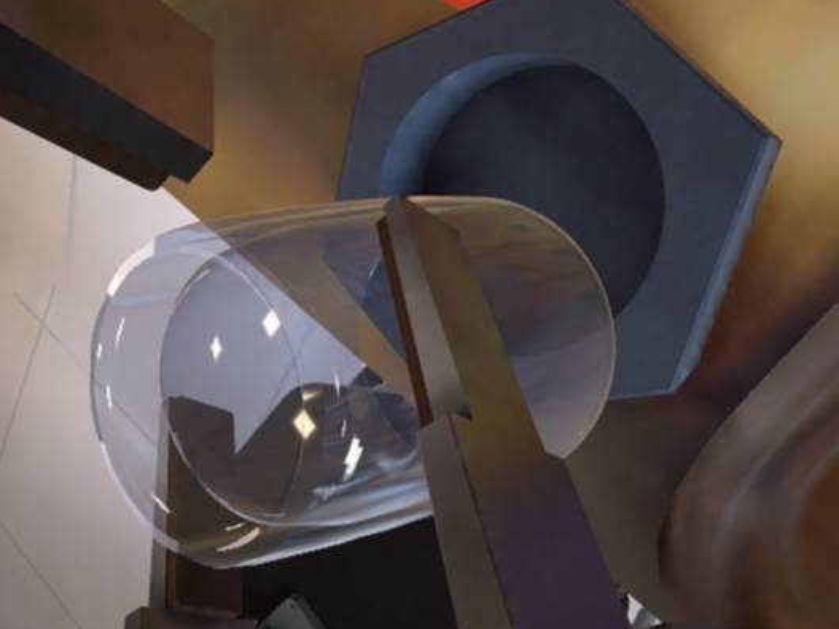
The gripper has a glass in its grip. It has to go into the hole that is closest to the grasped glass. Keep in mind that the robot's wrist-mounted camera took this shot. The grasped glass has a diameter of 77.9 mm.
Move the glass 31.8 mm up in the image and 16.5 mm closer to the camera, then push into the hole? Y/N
No. Swing the glass's rear end 5° down in the image, pivoting on its leading end. Then make that move, and guide it straight in.
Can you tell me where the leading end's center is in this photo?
(472, 340)
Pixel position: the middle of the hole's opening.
(504, 210)
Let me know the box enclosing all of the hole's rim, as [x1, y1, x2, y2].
[376, 54, 665, 356]
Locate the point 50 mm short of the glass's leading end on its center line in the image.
(370, 361)
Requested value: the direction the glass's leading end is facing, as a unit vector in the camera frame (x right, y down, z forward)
[0.60, -0.07, 0.80]
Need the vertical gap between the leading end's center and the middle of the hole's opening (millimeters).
6.7 mm
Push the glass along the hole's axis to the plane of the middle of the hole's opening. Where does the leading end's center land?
(481, 336)
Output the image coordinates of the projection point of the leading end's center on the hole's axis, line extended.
(494, 211)
